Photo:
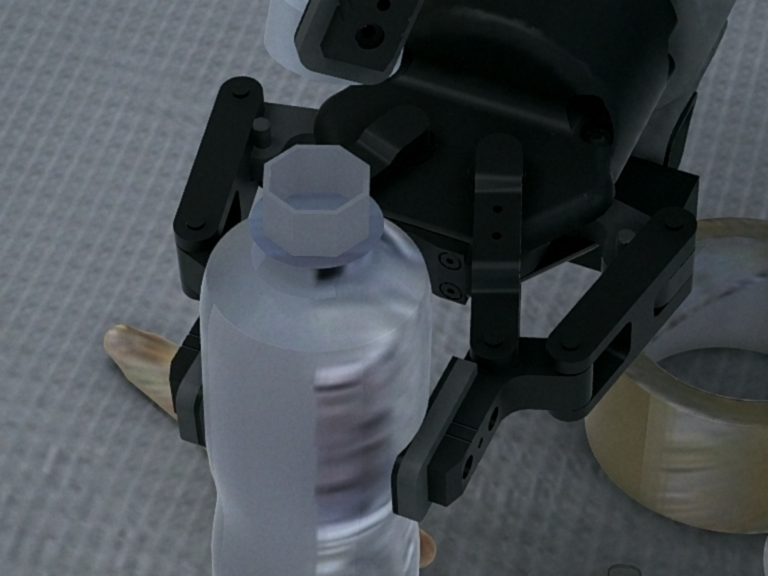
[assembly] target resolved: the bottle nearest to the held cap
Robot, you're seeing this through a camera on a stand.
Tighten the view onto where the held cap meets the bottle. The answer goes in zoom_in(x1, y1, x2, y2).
zoom_in(130, 0, 520, 390)
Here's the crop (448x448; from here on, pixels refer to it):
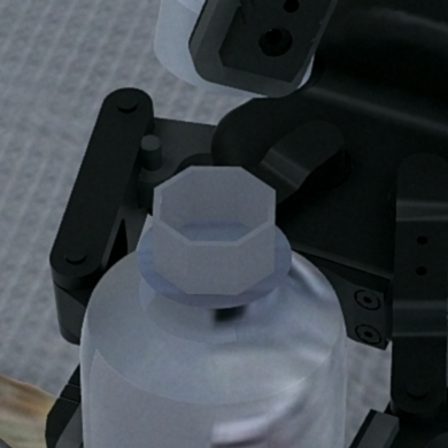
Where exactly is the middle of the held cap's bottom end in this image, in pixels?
(232, 56)
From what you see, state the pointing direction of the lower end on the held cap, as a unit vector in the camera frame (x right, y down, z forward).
[-0.17, 0.82, 0.54]
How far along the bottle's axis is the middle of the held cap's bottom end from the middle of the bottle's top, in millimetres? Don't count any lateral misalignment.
26.3 mm
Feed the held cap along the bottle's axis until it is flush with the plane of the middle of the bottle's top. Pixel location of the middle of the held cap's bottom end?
(231, 160)
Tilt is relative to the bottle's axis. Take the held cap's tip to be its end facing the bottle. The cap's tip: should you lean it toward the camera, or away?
away
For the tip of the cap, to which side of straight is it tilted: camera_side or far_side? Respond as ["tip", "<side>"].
["tip", "camera_side"]
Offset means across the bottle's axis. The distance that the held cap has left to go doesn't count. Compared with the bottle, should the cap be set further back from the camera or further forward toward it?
Further forward
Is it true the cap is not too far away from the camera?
No
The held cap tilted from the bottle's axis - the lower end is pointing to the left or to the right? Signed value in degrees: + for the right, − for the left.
-9
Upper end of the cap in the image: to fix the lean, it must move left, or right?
left
